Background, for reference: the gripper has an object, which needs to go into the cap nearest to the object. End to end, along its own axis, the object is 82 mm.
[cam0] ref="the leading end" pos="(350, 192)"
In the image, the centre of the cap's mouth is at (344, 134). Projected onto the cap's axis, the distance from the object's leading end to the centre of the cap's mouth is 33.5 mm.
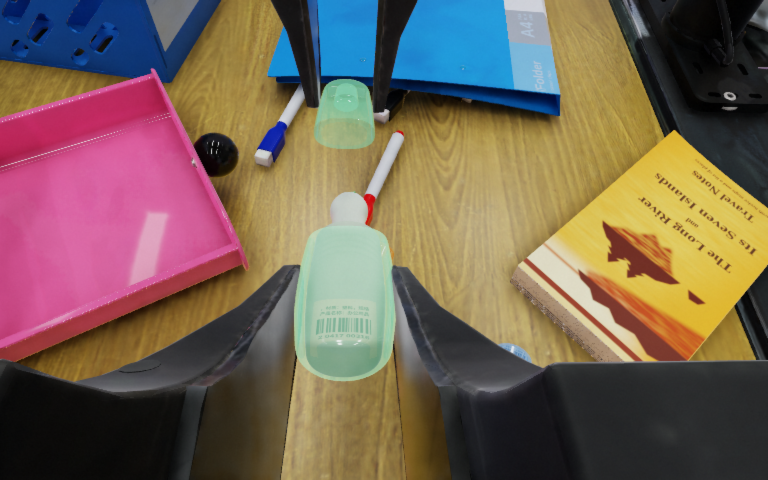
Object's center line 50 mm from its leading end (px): (346, 278)
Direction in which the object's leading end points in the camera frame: [-0.04, -0.57, 0.82]
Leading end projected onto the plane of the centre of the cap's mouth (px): (351, 140)

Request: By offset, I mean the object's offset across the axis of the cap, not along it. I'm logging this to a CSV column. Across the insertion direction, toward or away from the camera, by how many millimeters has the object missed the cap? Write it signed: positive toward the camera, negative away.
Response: -3.0

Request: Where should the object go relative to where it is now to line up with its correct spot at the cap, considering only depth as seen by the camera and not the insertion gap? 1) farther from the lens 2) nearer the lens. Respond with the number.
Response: 2

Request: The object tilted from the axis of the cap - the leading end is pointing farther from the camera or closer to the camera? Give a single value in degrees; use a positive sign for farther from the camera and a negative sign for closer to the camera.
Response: 10

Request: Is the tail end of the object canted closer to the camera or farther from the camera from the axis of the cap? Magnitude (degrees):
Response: Closer, 10°
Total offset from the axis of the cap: 4.4 mm
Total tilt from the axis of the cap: 10°
